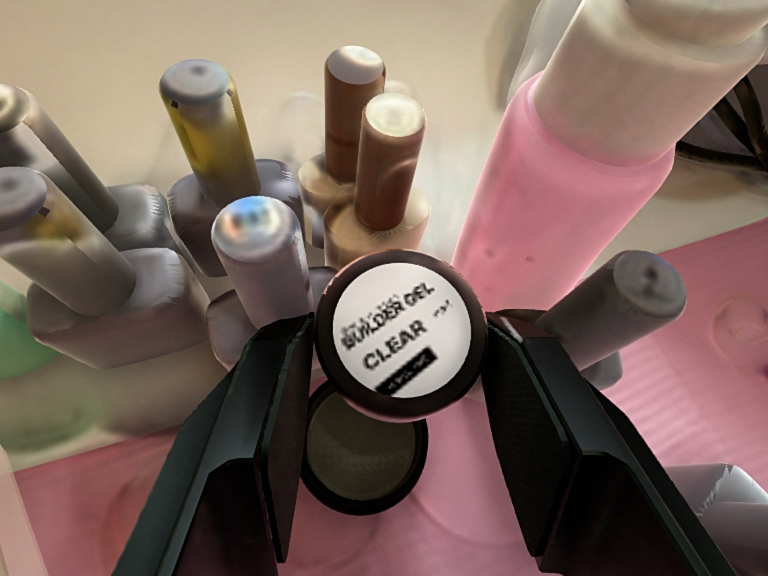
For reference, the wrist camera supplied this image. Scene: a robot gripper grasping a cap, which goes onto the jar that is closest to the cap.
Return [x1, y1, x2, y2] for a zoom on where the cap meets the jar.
[190, 126, 640, 576]
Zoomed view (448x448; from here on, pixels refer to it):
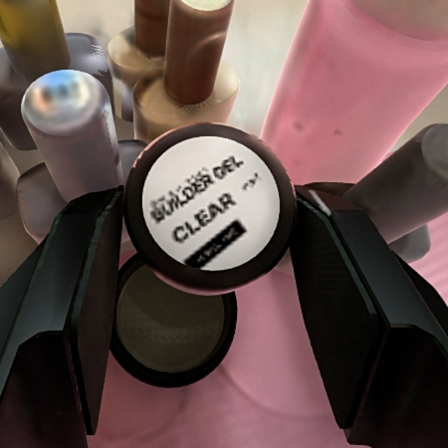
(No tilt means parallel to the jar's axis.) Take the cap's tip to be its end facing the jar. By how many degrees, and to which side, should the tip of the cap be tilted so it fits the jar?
3.4° to the left
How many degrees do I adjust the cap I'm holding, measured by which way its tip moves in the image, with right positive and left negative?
-3.4°
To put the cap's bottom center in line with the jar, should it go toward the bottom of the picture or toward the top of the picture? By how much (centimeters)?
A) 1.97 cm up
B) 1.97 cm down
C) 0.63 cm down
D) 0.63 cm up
B
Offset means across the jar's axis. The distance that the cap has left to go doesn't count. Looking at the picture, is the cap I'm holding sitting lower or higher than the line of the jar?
higher
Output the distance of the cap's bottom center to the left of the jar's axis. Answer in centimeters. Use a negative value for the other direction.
-0.69
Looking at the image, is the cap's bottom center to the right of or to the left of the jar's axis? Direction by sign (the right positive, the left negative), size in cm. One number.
0.69
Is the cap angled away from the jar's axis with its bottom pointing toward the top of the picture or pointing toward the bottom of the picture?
Up
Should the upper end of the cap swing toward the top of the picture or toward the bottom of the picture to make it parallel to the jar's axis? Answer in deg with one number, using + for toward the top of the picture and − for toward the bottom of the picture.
5.5
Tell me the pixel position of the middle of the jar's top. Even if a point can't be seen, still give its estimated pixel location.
(173, 306)
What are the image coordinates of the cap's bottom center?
(206, 216)
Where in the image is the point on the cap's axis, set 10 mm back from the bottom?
(209, 206)
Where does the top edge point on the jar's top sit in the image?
(174, 240)
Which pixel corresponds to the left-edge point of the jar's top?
(105, 305)
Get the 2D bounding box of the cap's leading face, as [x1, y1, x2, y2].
[130, 145, 281, 294]
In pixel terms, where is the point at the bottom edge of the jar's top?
(171, 381)
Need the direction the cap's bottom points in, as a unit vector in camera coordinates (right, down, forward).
[-0.05, 0.33, 0.94]
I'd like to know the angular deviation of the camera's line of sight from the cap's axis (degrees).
13.0
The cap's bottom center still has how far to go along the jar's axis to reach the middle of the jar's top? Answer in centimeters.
Can't tell exactly from nearly end-on: probably 1.00 to 2.20 cm. A look from the side would help.
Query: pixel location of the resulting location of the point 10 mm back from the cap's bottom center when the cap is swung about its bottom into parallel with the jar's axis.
(212, 202)
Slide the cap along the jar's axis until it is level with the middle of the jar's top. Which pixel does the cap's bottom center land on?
(200, 229)
